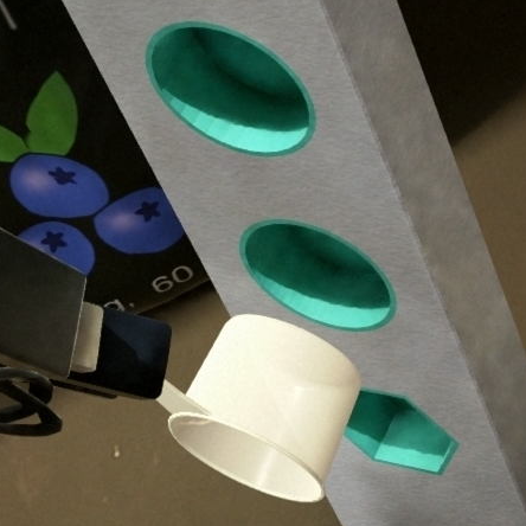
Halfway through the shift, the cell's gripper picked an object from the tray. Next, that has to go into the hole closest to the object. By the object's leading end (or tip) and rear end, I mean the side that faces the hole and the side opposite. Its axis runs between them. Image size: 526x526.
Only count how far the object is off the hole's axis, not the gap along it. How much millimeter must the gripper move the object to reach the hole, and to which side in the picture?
4.6 mm to the left
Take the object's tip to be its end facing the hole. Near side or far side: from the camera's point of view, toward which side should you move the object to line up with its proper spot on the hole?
Near side
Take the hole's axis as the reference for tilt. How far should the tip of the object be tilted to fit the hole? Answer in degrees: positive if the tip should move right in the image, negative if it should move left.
+3°
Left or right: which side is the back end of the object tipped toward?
Right
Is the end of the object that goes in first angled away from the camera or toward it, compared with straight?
toward
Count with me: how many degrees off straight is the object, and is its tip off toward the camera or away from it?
8 degrees, toward the camera.
